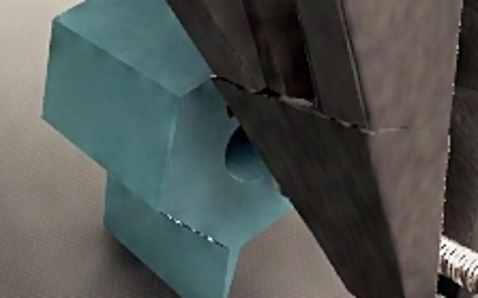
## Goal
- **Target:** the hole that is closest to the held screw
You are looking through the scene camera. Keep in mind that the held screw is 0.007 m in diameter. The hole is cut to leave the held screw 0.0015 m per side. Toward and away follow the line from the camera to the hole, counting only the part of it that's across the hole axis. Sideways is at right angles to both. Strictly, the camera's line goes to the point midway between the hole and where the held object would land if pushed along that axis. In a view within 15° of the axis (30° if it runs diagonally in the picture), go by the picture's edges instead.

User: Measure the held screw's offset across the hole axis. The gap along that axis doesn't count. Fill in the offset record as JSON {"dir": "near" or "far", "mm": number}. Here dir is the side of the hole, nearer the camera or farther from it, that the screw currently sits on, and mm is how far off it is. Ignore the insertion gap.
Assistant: {"dir": "far", "mm": 2}
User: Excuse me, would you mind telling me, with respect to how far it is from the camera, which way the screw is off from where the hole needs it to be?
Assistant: Too far from the camera
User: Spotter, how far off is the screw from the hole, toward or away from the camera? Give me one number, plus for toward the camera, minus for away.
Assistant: -2 mm
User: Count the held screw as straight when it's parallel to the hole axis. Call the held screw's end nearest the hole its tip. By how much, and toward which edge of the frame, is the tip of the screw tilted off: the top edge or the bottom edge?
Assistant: 2° toward the bottom edge
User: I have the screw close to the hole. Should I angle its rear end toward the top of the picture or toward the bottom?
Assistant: Bottom
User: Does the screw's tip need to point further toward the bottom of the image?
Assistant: No
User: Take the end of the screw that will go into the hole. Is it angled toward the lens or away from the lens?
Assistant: Away from the lens
